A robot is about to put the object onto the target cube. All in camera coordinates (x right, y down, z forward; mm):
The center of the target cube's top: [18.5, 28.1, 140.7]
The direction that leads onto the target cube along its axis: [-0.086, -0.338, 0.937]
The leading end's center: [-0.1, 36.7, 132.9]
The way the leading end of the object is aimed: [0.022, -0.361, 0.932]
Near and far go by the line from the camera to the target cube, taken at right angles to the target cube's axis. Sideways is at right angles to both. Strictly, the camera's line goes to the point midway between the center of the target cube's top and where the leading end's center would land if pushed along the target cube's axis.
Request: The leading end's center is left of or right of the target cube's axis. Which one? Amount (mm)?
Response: Left, 20.2 mm
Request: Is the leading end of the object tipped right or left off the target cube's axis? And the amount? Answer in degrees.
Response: Right, 6°
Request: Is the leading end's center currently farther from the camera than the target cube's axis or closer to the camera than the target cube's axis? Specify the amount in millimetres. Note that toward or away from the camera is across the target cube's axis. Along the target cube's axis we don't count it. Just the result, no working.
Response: Farther, 0.6 mm
